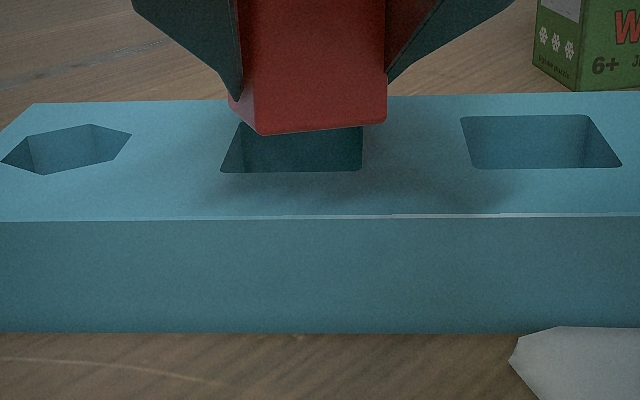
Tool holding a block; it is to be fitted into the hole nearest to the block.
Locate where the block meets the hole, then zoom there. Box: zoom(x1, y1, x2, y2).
zoom(110, 0, 430, 320)
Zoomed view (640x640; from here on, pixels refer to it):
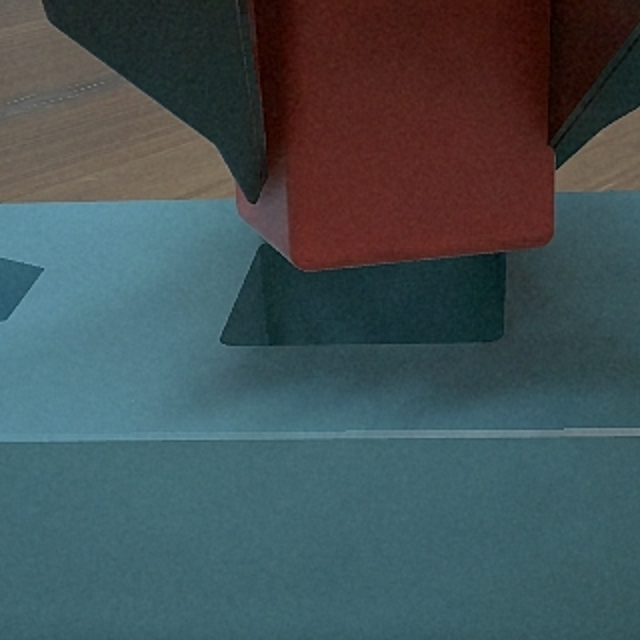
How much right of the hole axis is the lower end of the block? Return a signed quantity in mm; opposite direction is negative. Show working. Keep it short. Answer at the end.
Lower end at (388, 234), hole at (372, 287)
Gap along the axis ≈ 6.4 mm
Pushed straight in, it lands at (391, 271)
Its miss has a component of 20.0 px right
Scale that way ≈ 6.26 px/mm
Offset = 20.0 / 6.26 = 3.2 mm
=> 3.2
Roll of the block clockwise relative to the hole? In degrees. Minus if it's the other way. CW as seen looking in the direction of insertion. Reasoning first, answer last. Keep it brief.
Across its lower end, its midline runs from (264, 246) to (507, 223)
Matched to the hole, that would run from (262, 235) to (516, 233)
So it's rolled about 23° counterclockwise
=> -23
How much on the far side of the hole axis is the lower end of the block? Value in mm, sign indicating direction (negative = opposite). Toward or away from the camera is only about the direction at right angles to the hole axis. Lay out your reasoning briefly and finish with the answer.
Lower end at (388, 234), hole at (372, 287)
Gap along the axis ≈ 6.4 mm
Pushed straight in, it lands at (391, 271)
Its miss has a component of 14.6 px away from the camera
Scale that way ≈ 2.41 px/mm
Offset = 14.6 / 2.41 = 6.1 mm
=> 6.1
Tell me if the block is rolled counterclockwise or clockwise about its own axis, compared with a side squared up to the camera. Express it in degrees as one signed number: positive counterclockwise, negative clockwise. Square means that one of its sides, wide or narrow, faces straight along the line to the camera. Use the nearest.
17
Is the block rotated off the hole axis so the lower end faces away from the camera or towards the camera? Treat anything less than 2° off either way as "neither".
towards
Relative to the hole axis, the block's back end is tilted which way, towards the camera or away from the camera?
away
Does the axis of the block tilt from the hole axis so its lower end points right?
no
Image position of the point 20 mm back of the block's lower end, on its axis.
(385, 108)
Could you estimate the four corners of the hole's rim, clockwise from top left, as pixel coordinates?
(260, 241), (507, 236), (503, 342), (216, 346)
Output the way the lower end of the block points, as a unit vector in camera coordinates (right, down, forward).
[0.02, 0.95, 0.32]
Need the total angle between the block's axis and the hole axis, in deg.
8
